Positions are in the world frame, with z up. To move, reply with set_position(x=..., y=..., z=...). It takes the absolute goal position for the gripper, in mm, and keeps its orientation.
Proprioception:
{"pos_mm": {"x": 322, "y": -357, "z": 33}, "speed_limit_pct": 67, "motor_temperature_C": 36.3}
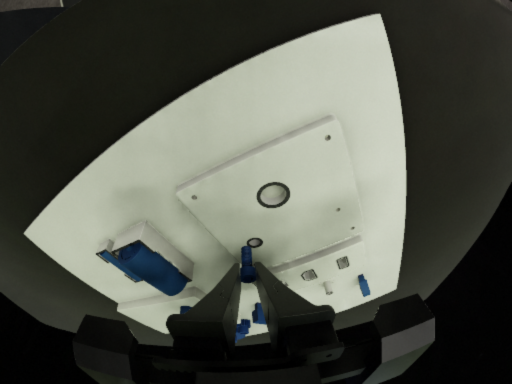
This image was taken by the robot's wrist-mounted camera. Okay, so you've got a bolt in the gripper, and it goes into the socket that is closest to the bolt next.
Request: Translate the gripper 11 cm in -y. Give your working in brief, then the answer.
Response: Now at {"x": 322, "y": -357, "z": 33}
Move by {"x": 0, "y": -110, "z": 0}
x: 322 + 0 = 322
y: -357 - 110 = -467
z: 33 + 0 = 33
Answer: set_position(x=322, y=-467, z=33)
